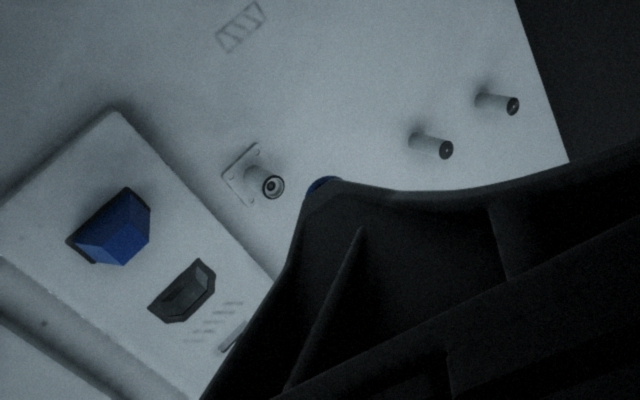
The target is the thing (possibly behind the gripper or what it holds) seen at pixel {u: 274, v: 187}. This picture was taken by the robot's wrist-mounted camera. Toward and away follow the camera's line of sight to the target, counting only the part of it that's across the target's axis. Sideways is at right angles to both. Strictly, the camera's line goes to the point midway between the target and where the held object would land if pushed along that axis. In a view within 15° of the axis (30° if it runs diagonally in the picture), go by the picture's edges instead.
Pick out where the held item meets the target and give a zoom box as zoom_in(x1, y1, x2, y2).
zoom_in(230, 140, 350, 260)
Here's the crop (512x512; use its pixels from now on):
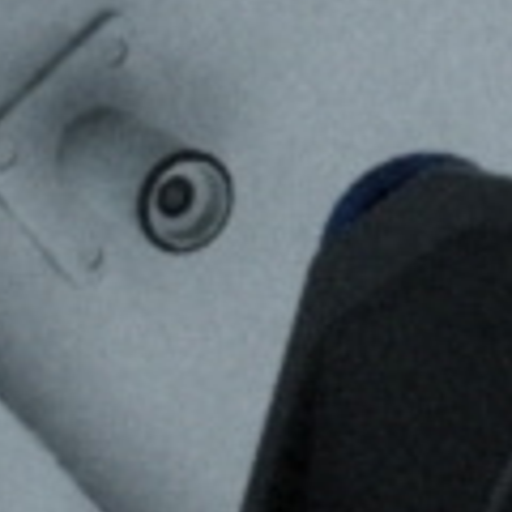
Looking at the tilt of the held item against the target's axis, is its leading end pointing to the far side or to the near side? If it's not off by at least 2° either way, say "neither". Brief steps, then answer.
If it were straight, the held item would be seen about 38° from end-on
It's seen about 29° from end-on
Its back end leans 38 - 29 = 9° to the near side, so its leading end points to the far side
Answer: Far side
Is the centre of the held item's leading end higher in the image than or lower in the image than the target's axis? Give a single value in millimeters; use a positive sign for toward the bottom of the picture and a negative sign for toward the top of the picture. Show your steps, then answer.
Leading end at (415, 246), target at (188, 204)
Gap along the axis ≈ 28.5 mm
Pushed straight on, it lands at (216, 145)
Its miss has a component of 64.9 px toward the top of the picture
Scale that way ≈ 12.82 px/mm
Offset = 64.9 / 12.82 = 5.1 mm
Answer: -5.1
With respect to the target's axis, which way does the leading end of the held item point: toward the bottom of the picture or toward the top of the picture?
Up
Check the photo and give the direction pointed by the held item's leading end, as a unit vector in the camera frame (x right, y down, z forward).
[-0.30, -0.38, 0.87]
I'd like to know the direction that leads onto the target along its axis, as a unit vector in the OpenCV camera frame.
[-0.53, -0.28, 0.80]
